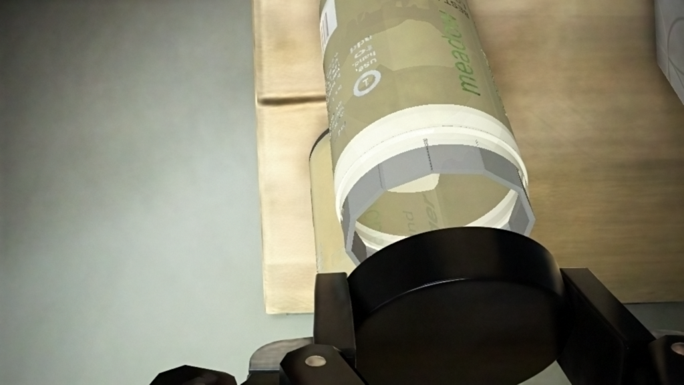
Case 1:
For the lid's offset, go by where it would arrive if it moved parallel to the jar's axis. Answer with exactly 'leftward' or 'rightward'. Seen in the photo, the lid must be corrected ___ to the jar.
rightward

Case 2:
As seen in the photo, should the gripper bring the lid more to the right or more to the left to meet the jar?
It should bring it more to the right.

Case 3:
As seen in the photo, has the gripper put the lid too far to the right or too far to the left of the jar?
It has put it too far to the left.

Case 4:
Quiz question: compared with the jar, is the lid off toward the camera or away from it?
Away from it

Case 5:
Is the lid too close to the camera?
No.
